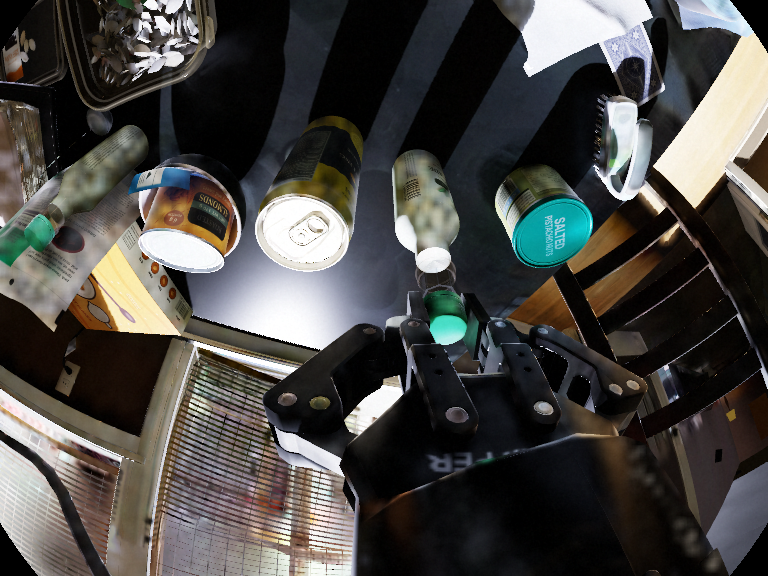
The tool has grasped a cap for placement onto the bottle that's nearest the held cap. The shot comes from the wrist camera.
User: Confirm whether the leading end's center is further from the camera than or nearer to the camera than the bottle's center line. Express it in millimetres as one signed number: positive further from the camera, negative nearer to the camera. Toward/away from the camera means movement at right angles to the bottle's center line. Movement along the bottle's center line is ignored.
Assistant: -2.5

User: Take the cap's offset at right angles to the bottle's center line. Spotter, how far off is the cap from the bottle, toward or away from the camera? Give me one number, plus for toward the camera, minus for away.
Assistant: +2.5 mm

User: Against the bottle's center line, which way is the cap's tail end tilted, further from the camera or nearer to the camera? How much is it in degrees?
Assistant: Nearer, 8°

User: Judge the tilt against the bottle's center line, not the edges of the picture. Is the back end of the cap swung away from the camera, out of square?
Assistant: No

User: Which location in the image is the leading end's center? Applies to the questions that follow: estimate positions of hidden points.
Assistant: (440, 307)

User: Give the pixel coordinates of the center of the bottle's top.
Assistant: (439, 296)

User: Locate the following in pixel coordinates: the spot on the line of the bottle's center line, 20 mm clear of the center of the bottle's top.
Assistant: (443, 324)

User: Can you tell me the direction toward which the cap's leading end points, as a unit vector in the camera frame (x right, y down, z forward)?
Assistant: [0.02, -0.64, 0.77]

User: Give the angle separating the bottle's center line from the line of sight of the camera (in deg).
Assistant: 51°

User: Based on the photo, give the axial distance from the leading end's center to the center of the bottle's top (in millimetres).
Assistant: 10.1 mm

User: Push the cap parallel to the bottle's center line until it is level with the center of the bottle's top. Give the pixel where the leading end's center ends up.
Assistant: (438, 293)

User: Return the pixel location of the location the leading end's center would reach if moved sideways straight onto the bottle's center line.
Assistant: (441, 310)
